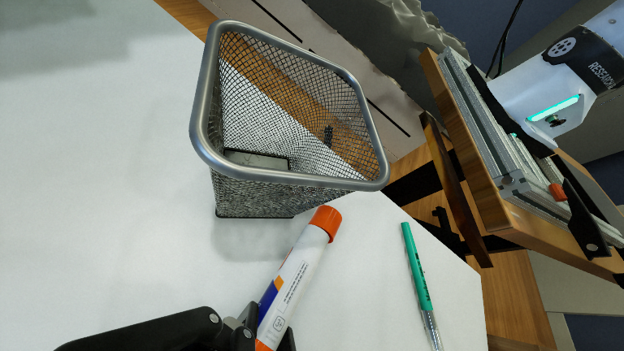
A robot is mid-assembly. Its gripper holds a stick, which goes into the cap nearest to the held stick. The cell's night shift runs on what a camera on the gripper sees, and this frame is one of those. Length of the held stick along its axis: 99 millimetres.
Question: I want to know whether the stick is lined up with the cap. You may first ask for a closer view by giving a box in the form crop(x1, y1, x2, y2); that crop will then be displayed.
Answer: crop(190, 181, 360, 351)
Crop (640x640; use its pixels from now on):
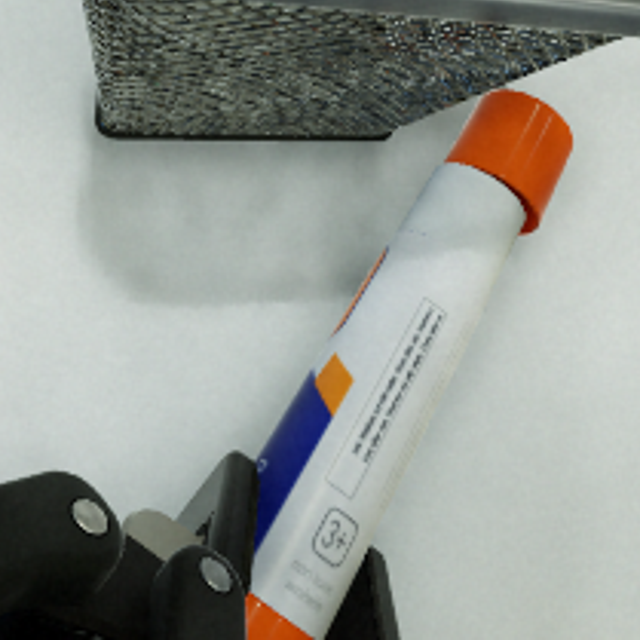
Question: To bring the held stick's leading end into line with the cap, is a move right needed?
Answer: yes
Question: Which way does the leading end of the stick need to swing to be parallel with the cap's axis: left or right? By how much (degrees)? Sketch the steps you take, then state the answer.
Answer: Leading end at (478, 197)
50 mm back along its center line: (366, 401)
If it were straight, that would be at (372, 405)
The difference has a component of 7.5 px left
At about 5.11 px/mm, that's 7.5 / 5.11 = 1.5 mm
Its back end leans asin(1.5 / 50) = 2° that way, so its leading end points right
Final answer: left, 2 degrees
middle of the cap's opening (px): (486, 201)
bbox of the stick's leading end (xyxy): [433, 163, 525, 230]
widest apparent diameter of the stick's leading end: 104 px
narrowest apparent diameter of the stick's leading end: 47 px
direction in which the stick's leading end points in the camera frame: [0.46, -0.62, 0.63]
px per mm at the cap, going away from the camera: 1.9
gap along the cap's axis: 0.6 mm
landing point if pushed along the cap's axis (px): (479, 195)
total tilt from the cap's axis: 2 degrees
